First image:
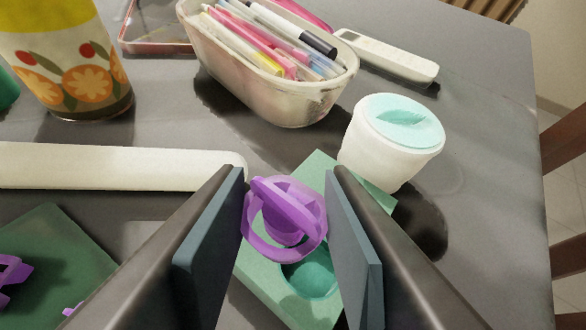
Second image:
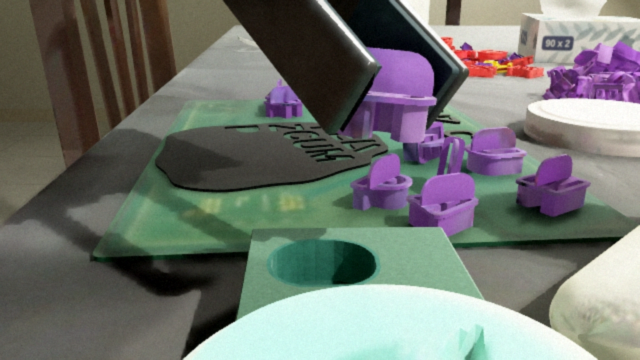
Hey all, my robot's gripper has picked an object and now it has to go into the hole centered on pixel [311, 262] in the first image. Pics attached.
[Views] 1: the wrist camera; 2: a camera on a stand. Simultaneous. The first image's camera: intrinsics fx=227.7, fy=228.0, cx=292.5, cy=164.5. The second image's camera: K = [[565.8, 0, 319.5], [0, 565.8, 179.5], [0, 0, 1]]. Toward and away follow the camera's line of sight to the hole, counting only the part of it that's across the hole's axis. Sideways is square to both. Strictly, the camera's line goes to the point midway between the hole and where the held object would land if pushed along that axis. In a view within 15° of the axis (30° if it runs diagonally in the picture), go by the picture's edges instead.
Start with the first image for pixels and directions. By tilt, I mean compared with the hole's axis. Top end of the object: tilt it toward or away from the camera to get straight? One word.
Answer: away

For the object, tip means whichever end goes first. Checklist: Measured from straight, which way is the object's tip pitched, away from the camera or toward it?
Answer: The tip is pitched 4° away from the camera.

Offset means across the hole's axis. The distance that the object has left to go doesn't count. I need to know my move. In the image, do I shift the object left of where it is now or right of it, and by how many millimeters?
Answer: Right of it, 16.4 mm

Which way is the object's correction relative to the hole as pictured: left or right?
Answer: Right

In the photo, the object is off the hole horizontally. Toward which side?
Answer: The left side

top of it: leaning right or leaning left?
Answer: left

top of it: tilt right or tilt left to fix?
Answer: right

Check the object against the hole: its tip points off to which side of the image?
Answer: Right
